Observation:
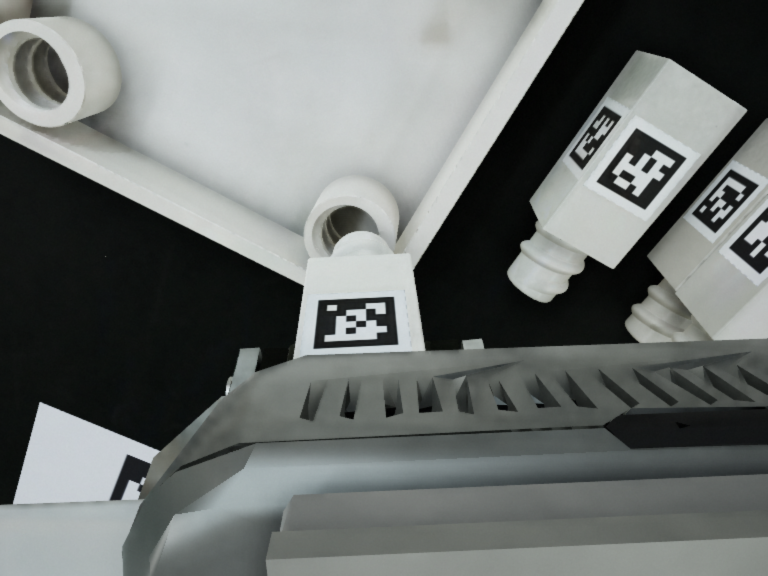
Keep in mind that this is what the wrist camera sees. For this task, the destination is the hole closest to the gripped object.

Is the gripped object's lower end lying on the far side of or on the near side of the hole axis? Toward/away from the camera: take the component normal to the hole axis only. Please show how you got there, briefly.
Leading end at [361, 255], hole at [346, 237]
Gap along the axis ≈ 4.4 mm
Pushed straight in, it lands at [363, 250]
Its miss has a component of 7.4 px to the far side
Scale that way ≈ 2.62 px/mm
Offset = 7.4 / 2.62 = 2.8 mm
Answer: Far side

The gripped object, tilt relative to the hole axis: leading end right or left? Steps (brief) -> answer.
Leading end at [361, 255]
50 mm back along its center line: [362, 348]
If it were straight, that would be at [341, 332]
The difference has a component of 25.5 px right
At about 3.73 px/mm, that's 25.5 / 3.73 = 6.8 mm
Its tail end leans asin(6.8 / 50) = 8° that way, so its leading end points left
Answer: Left

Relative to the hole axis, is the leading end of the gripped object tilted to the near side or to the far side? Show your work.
If it were straight, the gripped object would be seen about 25° from end-on
It's seen about 30° from end-on
Its tail end leans 30 - 25 = 5° to the far side, so its leading end points to the near side
Answer: Near side
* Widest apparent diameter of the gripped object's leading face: 58 px
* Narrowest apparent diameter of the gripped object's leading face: 50 px
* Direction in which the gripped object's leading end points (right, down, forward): [-0.04, -0.55, 0.83]
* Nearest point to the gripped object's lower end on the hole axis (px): [345, 242]
